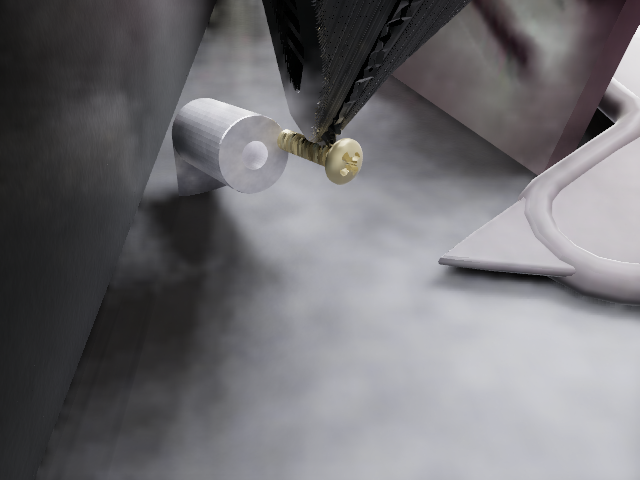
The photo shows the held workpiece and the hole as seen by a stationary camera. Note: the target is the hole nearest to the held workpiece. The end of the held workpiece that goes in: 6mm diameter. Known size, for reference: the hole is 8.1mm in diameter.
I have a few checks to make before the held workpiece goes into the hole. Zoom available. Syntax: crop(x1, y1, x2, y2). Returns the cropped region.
crop(210, 80, 370, 240)
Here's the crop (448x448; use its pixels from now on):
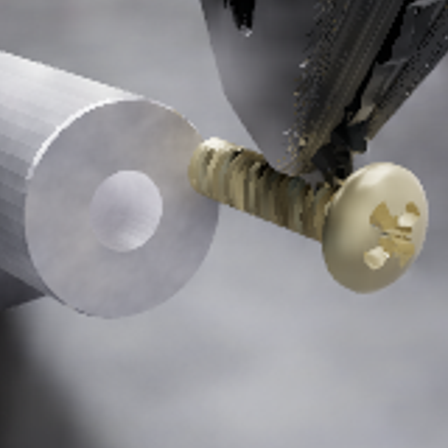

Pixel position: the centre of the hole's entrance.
[126, 211]

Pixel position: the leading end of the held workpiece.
[212, 167]

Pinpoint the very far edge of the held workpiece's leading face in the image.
[233, 176]

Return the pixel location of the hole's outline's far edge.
[158, 223]

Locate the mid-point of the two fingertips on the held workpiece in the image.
[280, 141]

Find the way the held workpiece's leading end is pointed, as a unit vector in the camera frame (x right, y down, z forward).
[-0.64, -0.35, 0.69]

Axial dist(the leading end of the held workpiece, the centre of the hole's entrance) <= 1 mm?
Yes

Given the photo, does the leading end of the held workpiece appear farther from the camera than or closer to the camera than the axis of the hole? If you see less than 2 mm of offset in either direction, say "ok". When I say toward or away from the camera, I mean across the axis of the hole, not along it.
Farther

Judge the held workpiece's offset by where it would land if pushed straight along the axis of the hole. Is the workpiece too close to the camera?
No.

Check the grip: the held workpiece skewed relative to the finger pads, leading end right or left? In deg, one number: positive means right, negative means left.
-15

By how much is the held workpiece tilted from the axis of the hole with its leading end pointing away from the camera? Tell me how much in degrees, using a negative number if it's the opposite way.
-6
